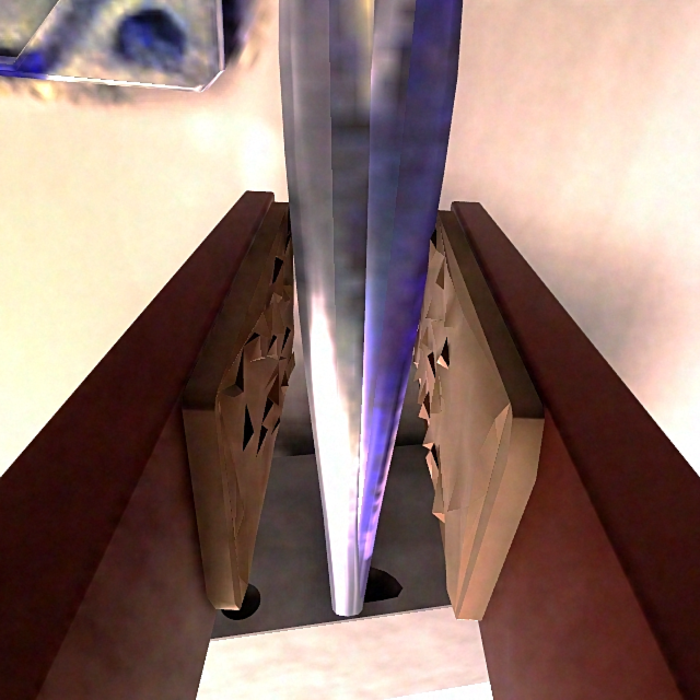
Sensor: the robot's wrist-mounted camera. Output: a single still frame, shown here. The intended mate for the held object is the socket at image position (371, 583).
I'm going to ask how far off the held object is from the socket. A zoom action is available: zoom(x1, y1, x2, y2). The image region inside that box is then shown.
zoom(260, 470, 490, 700)
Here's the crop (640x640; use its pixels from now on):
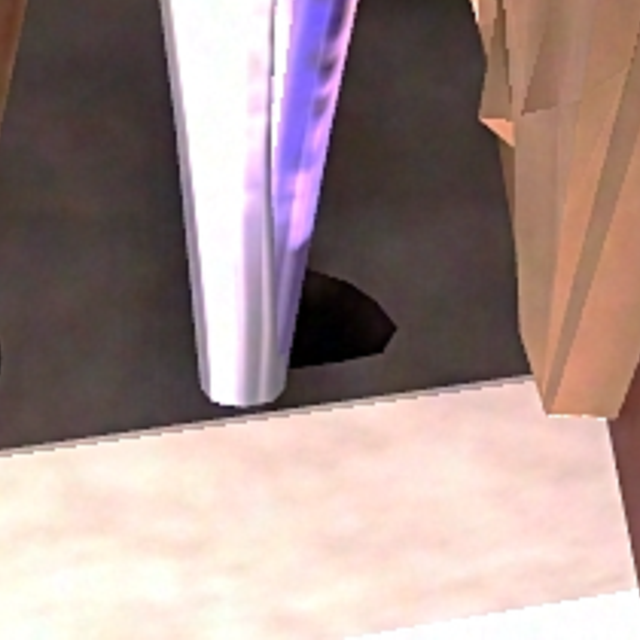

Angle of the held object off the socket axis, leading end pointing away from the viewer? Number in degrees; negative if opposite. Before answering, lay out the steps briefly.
If it were straight, the held object would be seen about 32° from end-on
It's seen about 31° from end-on
Its rear end leans 32 - 31 = 1° toward the viewer, so its leading end points away from the viewer
Answer: 1

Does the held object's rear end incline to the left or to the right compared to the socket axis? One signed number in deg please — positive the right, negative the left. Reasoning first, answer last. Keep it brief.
Leading end at (242, 386)
30 mm back along its center line: (252, 102)
If it were straight, that would be at (257, 95)
The difference has a component of 4.5 px to the left
At about 16.45 px/mm, that's 4.5 / 16.45 = 0.3 mm
Its rear end leans asin(0.3 / 30) = 1° that way, so its leading end points to the right
Answer: -1

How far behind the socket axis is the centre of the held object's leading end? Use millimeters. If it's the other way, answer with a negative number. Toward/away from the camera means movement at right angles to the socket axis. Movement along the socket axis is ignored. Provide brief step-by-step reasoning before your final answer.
Leading end at (242, 386), socket at (310, 315)
Gap along the axis ≈ 6.8 mm
Pushed straight in, it lands at (240, 440)
Its miss has a component of 131.5 px toward the viewer
Scale that way ≈ 12.11 px/mm
Offset = 131.5 / 12.11 = 10.9 mm
Answer: -10.9
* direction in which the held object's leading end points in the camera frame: [-0.02, 0.84, 0.54]
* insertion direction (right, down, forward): [-0.03, 0.85, 0.52]
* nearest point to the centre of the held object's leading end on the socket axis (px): (314, 261)
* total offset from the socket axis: 11.8 mm
